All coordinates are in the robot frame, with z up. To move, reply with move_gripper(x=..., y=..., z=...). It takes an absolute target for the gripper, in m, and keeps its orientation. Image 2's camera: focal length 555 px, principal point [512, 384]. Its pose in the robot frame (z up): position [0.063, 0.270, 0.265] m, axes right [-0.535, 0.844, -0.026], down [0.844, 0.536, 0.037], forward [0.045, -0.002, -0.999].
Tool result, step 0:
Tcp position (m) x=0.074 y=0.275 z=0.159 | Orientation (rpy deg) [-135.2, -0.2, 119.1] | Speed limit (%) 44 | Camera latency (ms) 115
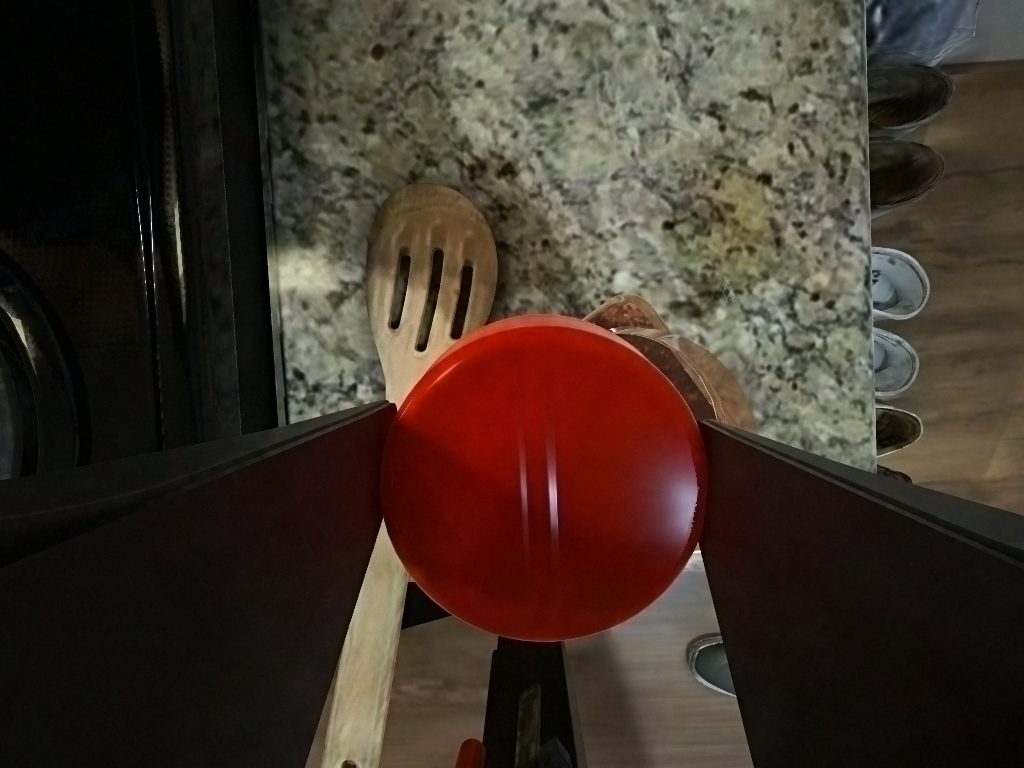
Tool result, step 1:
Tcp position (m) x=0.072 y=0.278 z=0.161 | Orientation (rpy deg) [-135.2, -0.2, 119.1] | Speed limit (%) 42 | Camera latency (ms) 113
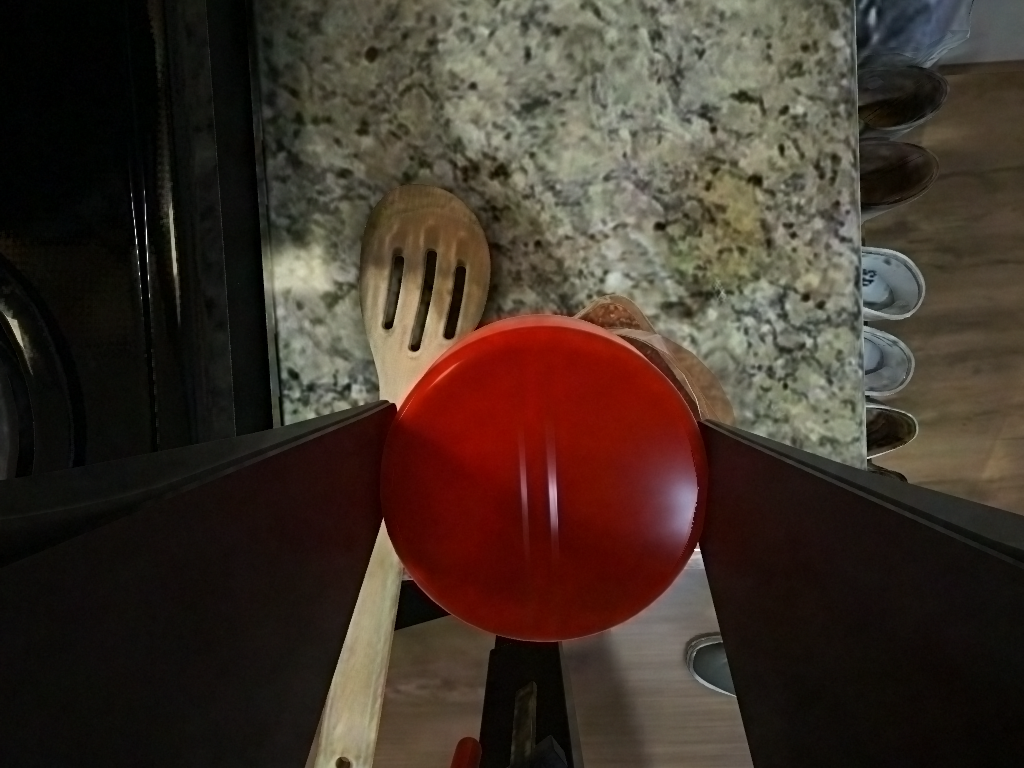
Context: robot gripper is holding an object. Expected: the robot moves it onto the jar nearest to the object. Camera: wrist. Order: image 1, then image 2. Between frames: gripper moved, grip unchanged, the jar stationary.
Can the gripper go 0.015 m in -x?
move_gripper(x=0.057, y=0.278, z=0.161)
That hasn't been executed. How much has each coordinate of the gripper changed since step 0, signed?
x=-0.002 y=0.003 z=0.002
